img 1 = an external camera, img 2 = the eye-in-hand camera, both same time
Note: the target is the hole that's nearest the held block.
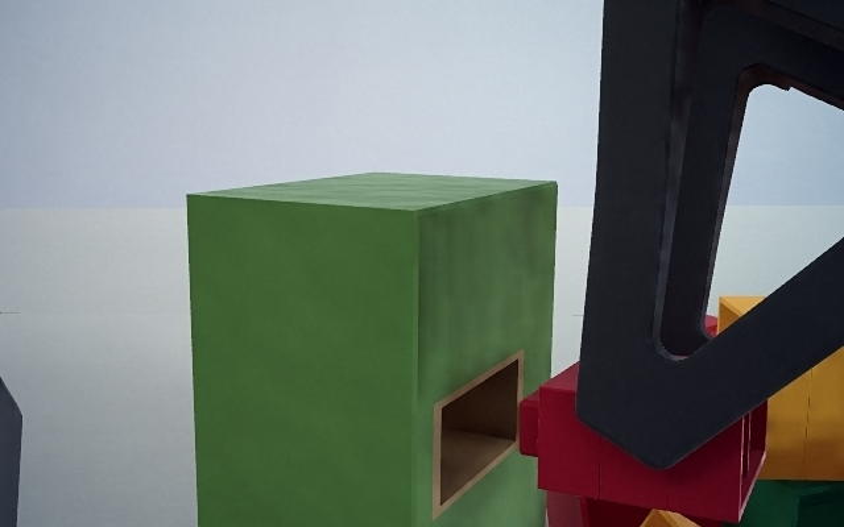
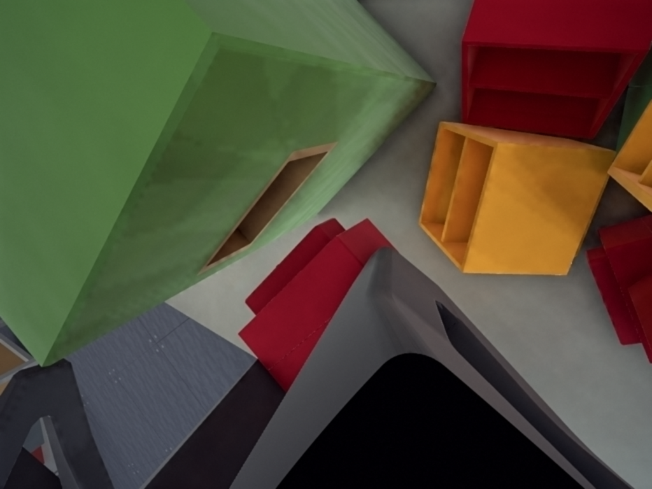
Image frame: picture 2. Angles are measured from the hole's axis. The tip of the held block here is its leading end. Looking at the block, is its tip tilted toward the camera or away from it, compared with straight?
away

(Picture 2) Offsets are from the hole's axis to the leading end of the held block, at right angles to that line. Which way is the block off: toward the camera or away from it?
Toward the camera, 4.0 mm.

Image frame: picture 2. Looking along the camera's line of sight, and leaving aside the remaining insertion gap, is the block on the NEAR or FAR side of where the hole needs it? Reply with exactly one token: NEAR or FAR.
NEAR

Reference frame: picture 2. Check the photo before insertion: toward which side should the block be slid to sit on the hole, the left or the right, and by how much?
The right, 3.6 mm

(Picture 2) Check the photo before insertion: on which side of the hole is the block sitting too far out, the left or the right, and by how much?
The left, 3.6 mm

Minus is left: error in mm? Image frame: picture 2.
-3.6 mm
